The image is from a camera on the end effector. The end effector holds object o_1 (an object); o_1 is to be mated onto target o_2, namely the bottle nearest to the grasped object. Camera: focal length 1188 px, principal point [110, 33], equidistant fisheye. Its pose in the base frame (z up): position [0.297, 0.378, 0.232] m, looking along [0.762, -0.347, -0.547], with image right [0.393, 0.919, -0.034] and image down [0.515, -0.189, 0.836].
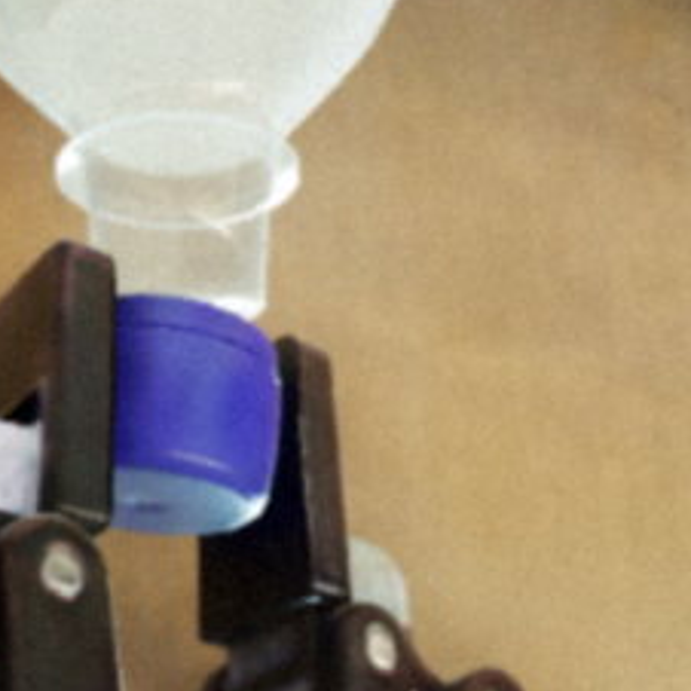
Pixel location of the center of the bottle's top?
[177, 304]
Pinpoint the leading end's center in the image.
[166, 344]
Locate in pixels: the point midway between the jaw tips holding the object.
[161, 324]
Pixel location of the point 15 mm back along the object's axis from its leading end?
[151, 452]
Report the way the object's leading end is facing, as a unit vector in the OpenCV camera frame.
[0.14, -0.75, 0.65]
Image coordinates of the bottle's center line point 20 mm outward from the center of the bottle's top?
[175, 454]
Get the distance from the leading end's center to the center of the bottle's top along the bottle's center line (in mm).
5.2 mm
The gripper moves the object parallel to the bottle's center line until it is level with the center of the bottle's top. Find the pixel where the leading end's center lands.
[167, 306]
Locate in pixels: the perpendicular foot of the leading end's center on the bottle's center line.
[176, 342]
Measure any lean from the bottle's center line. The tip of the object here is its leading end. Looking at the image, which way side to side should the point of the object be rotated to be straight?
Left
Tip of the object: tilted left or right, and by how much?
Right by 6°
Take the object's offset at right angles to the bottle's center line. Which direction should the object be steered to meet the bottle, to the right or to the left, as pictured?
It should be steered to the right.
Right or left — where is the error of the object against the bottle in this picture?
Left
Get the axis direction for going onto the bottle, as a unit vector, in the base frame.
[0.00, 0.00, -1.00]
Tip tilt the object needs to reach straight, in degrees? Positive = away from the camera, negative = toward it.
-8°
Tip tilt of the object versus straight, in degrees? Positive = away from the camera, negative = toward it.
+8°
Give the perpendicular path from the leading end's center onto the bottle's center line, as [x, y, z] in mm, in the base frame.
[-0.5, 1.6, 0.0]
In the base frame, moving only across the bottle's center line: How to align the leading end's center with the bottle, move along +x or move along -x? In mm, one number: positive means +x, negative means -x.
-0.5
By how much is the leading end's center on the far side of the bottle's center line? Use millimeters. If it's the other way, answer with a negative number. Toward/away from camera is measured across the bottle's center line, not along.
1.0
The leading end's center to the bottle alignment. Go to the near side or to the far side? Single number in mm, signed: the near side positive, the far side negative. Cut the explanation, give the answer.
1.0
